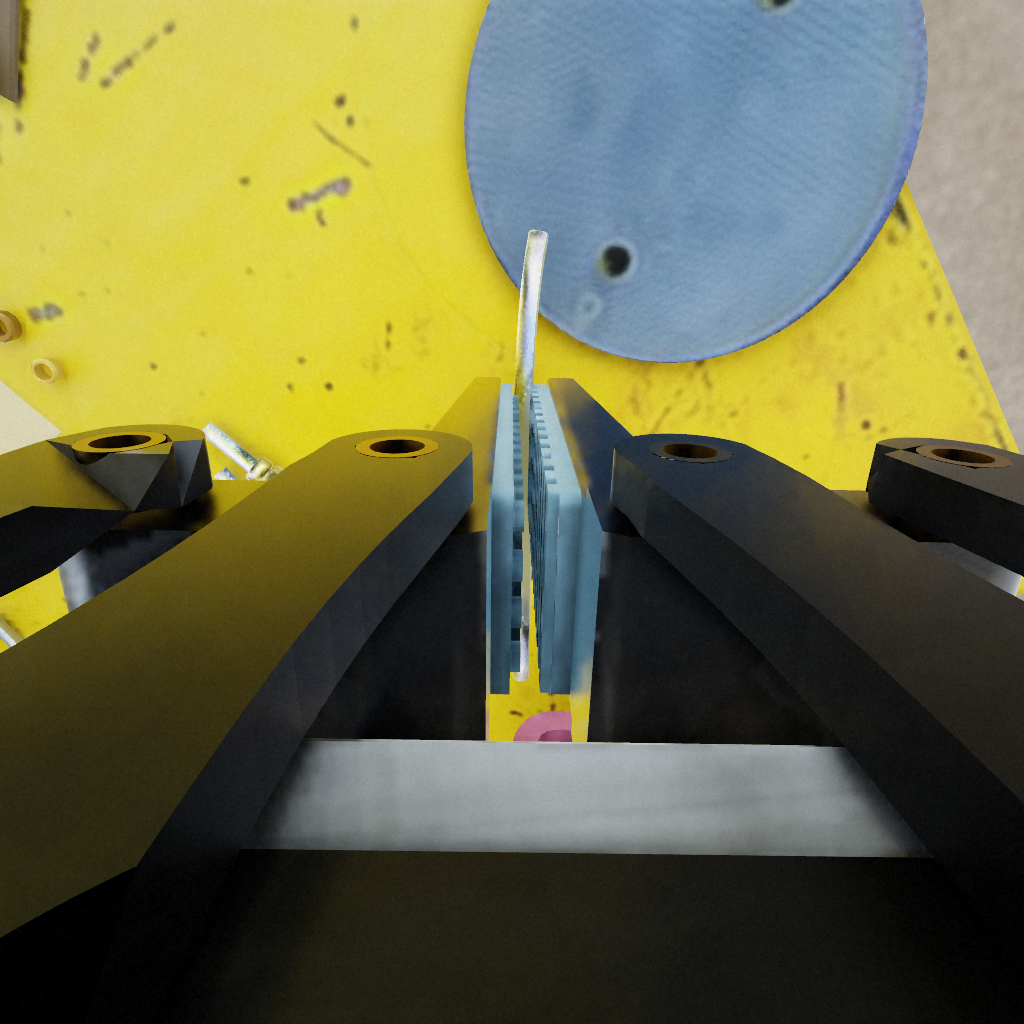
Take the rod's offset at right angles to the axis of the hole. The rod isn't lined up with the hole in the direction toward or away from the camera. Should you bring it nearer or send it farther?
Nearer
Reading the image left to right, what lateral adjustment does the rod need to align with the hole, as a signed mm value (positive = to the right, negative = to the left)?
+9 mm
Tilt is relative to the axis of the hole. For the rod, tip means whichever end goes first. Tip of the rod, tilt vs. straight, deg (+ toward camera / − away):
10°
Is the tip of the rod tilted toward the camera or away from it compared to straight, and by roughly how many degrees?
Toward the camera, 10°
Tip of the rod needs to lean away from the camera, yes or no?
Yes
